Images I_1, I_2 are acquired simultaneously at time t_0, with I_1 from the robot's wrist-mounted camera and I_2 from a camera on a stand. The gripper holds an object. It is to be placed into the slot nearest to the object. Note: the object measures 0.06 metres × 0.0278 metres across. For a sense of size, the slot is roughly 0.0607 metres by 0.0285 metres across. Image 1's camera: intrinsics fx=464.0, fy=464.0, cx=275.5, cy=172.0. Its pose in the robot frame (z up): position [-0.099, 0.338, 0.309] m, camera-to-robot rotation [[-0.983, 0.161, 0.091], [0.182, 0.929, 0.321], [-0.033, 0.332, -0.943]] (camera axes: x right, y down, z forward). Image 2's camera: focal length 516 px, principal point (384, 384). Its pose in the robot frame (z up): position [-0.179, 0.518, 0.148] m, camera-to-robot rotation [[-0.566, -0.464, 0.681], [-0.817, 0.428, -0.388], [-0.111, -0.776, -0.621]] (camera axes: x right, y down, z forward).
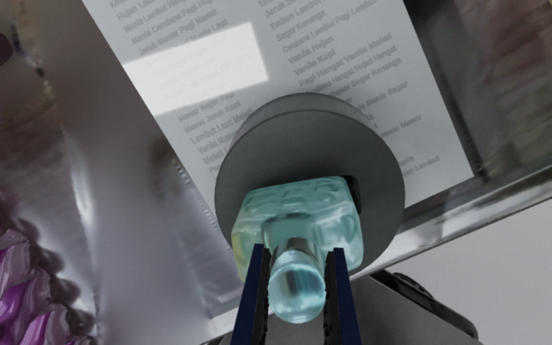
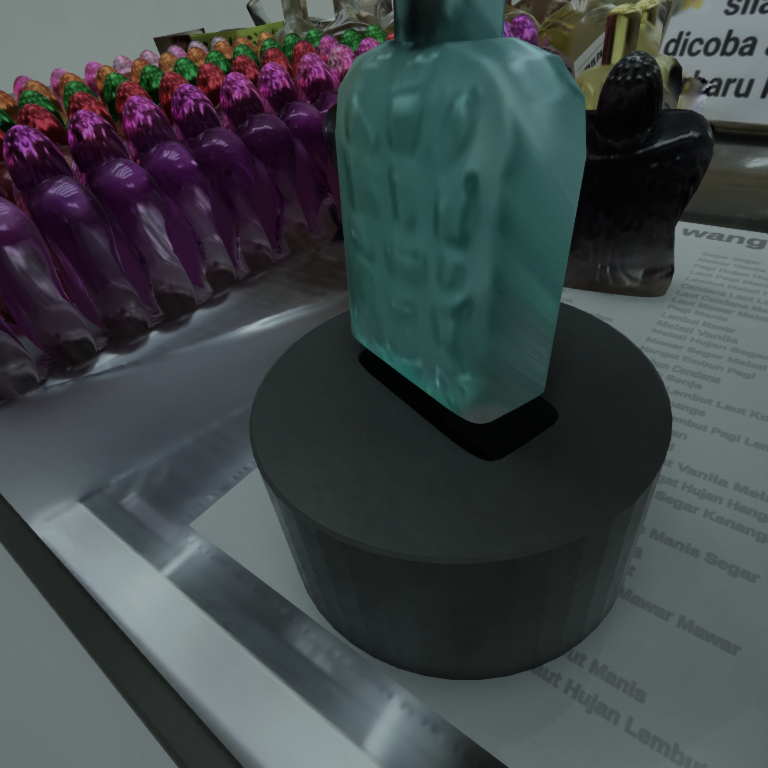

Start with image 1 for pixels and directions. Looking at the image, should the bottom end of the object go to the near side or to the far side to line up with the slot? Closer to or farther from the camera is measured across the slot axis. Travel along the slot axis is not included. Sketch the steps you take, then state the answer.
Image 1: leading end at (297, 203), slot at (309, 203)
Image 2: leading end at (439, 361), slot at (448, 382)
Let g be the gap along the axis, d the offset away from image 1's camera, and s the offset to the right in image 1
s ≈ -6.6 mm
In image 1 it looks -0.3 mm out along the axis: 0.4 g + 0.92 d + 0.03 s = -0.3
In image 2 it looks 6.2 mm out along the axis: 0.78 g - 0.34 d - 0.53 s = 6.2
Solving: g = 2.9 mm, d = -1.4 mm
Answer: far side

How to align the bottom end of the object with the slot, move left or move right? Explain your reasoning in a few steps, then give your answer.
Leading end at (297, 203), slot at (309, 203)
Gap along the axis ≈ 2.9 mm
Pushed straight in, it lands at (297, 202)
Its miss has a component of 11.1 px left
Scale that way ≈ 1.69 px/mm
Offset = 11.1 / 1.69 = 6.6 mm
Answer: right

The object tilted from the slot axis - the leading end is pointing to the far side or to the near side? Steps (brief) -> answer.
If it were straight, the object would be seen about 23° from end-on
It's seen about 18° from end-on
Its back end leans 23 - 18 = 5° to the near side, so its leading end points to the far side
Answer: far side
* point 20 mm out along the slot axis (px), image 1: (310, 217)
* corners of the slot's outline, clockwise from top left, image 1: (254, 189), (357, 172), (363, 217), (263, 232)
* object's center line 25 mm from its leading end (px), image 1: (297, 218)
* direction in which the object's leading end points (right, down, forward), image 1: [0.05, -0.25, 0.97]
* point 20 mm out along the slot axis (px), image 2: (445, 322)
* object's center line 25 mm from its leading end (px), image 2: (441, 280)
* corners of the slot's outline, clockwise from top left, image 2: (349, 357), (421, 322), (569, 414), (486, 469)
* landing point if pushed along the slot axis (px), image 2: (439, 369)
